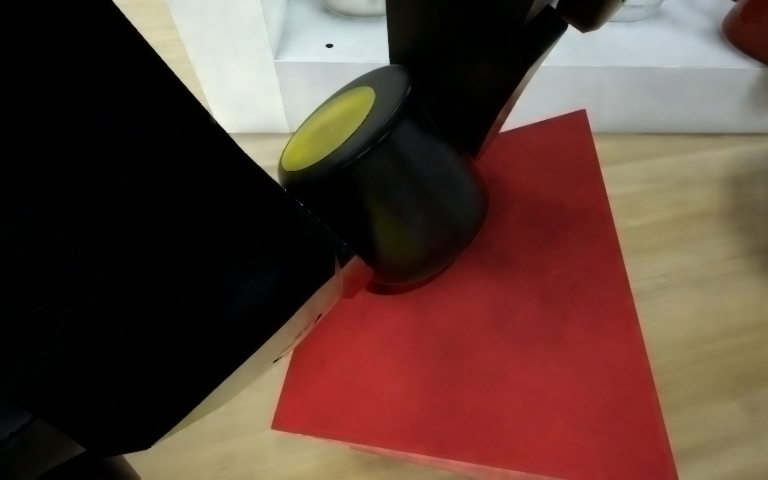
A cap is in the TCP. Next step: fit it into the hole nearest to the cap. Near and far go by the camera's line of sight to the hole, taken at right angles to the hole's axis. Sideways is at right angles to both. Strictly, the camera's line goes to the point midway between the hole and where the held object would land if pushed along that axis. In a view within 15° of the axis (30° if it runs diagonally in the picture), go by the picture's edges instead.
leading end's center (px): x=415, y=218
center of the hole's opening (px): x=402, y=229
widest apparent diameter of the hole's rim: 144 px
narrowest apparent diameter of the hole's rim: 103 px
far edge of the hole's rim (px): x=376, y=193
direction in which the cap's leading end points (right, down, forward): [0.54, 0.57, 0.62]
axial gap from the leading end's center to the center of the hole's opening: 8.2 mm
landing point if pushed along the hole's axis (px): x=430, y=239
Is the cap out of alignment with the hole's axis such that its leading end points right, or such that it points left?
right
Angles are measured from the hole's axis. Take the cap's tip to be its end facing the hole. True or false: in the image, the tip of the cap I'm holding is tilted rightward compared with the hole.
True
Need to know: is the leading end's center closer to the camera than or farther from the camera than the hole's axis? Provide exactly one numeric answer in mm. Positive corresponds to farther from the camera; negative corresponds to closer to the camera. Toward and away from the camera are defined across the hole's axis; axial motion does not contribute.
-7.9
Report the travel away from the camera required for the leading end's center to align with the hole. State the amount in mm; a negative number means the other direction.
7.9
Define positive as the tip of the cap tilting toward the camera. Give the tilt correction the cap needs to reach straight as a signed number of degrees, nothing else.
-5.9
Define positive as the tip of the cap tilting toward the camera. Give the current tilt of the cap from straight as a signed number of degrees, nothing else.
5.9
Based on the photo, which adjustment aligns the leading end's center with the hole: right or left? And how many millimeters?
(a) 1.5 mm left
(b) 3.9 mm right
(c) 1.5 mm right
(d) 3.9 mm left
d
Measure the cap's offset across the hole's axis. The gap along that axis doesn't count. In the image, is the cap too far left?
No
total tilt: 6.3 degrees
